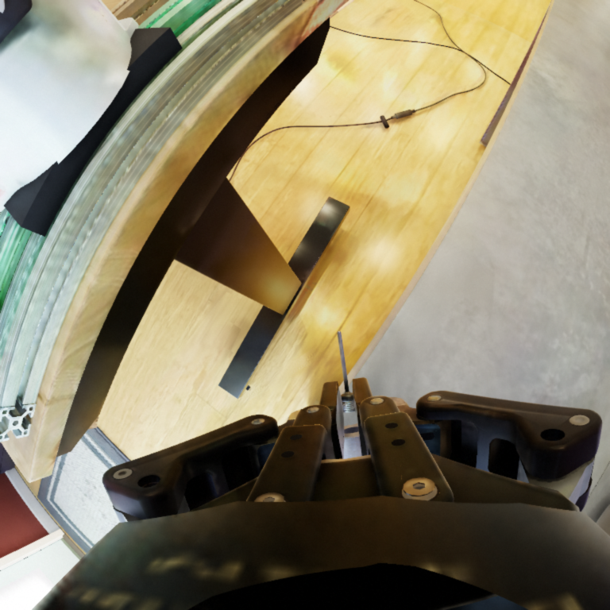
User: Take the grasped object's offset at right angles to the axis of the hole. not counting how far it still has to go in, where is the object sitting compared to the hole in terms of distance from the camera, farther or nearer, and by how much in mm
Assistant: nearer, 5.4 mm
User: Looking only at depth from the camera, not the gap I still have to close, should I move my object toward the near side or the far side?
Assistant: Toward the far side.
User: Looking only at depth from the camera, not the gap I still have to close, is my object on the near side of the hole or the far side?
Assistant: It's on the near side.
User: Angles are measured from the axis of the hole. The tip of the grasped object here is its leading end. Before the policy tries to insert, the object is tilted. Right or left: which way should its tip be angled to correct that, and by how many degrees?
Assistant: Right, 2 degrees
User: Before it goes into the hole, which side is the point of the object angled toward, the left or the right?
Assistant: It's angled toward the left.
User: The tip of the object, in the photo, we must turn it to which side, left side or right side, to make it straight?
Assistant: right
